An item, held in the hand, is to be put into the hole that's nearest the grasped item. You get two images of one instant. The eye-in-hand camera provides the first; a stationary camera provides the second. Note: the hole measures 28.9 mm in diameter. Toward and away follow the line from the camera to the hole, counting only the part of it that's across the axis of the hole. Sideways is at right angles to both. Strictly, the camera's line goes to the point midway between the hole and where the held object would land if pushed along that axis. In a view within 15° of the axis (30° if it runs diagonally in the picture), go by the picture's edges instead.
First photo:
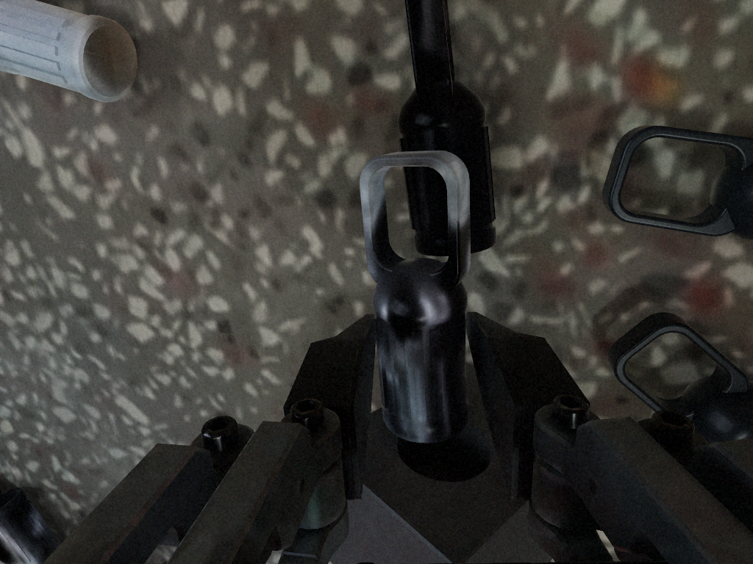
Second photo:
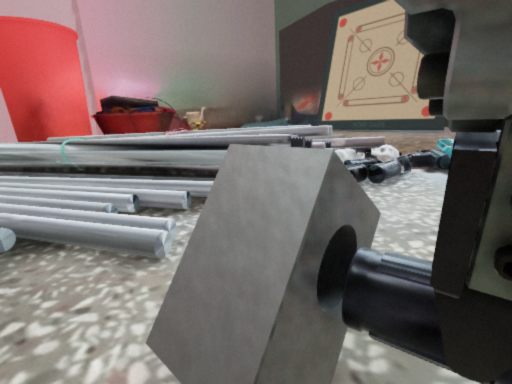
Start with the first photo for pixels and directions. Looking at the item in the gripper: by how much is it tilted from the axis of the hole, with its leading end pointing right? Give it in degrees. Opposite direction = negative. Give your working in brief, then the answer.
Leading end at [425, 414]
50 mm back along its center line: [418, 267]
If it were straight, that would be at [435, 267]
The difference has a component of 16.2 px left
At about 3.55 px/mm, that's 16.2 / 3.55 = 4.6 mm
Its tail end leans asin(4.6 / 50) = 5° that way, so its leading end points right
Answer: 5

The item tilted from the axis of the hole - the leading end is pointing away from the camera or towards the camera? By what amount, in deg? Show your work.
If it were straight, the item would be seen about 54° from end-on
It's seen about 53° from end-on
Its tail end leans 54 - 53 = 1° towards the camera, so its leading end points away from the camera
Answer: 1° away

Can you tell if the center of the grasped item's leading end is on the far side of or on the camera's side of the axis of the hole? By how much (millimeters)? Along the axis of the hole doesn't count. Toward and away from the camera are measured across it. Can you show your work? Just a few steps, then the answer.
The first photo: leading end at [425, 414], hole at [443, 445]
The second photo: leading end at [355, 285], hole at [339, 267]
Let g be the gap along the axis, d the offset away from the first photo's camera, and s the offset to the right in the first photo
s ≈ -6.3 mm
In the first photo it looks 8.5 mm out along the axis: 0.77 g + 0.63 d + 0.02 s = 8.5
In the second photo it looks 4.0 mm across the axis (down is positive): 0.81 d + 0.59 s = 4.0
Solving: g = 3.4 mm, d = 9.5 mm
Answer: 9.5 mm to the far side
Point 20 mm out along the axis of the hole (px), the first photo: [448, 388]
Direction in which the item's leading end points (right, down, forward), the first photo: [0.08, 0.94, 0.35]
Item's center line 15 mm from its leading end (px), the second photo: [404, 301]
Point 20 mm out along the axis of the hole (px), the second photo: [406, 291]
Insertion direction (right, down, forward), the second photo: [-0.74, -0.15, 0.66]
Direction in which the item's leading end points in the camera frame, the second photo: [-0.79, -0.11, 0.60]
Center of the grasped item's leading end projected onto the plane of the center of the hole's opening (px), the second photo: [346, 282]
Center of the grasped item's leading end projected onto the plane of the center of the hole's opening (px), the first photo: [425, 423]
